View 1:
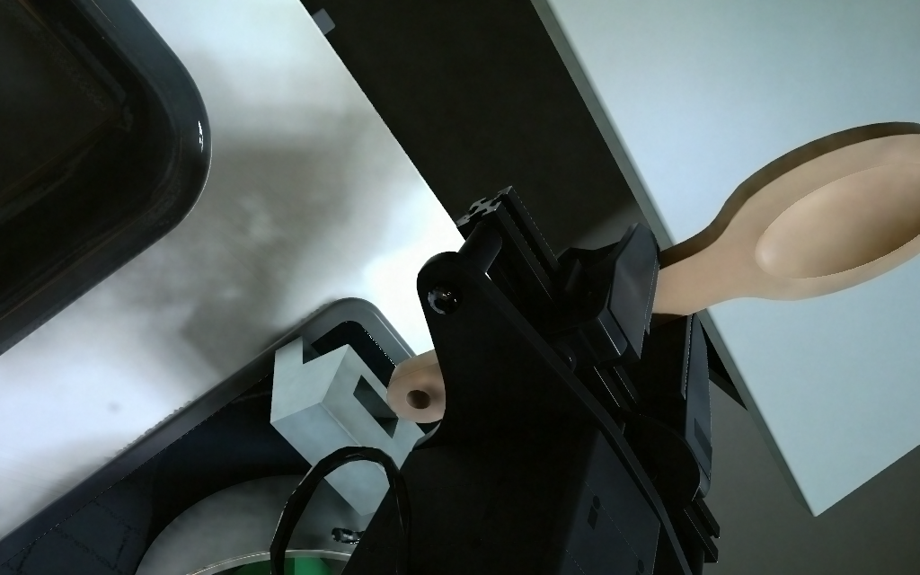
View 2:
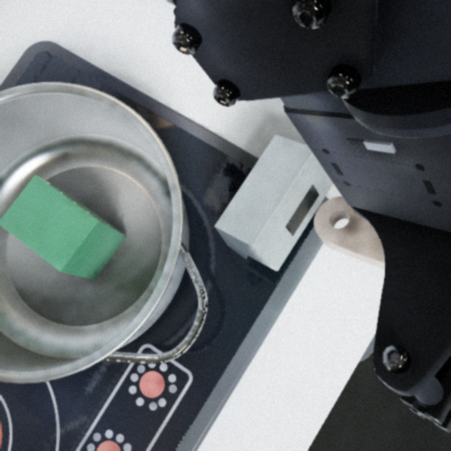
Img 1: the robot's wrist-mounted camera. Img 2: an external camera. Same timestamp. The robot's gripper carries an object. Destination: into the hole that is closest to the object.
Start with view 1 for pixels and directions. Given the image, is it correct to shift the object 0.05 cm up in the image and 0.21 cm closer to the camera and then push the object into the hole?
No. That move goes the wrong way. Shift the object 0.05 cm up in the image and 0.21 cm farther from the camera. Then guide it straight in.
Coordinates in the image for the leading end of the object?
(395, 401)
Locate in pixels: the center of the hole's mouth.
(376, 406)
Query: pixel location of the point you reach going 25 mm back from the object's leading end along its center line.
(463, 372)
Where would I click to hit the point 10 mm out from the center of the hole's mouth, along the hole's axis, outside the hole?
(402, 396)
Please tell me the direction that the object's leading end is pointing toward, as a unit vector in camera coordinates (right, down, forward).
[-0.83, 0.40, 0.39]
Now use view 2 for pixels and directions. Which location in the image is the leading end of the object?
(319, 214)
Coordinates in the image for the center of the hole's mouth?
(302, 210)
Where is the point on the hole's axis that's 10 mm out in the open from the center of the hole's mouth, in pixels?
(323, 219)
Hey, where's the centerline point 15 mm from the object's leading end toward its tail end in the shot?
(354, 229)
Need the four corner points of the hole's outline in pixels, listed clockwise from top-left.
(312, 183), (319, 194), (292, 236), (285, 226)
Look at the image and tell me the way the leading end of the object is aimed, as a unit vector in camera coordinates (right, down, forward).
[-0.73, -0.37, 0.57]
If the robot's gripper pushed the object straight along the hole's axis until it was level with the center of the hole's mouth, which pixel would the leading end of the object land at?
(302, 206)
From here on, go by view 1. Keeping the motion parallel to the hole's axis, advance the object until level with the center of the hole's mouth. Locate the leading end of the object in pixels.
(373, 409)
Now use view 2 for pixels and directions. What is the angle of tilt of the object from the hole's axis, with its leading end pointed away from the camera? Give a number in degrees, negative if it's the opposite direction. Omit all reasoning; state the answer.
-1
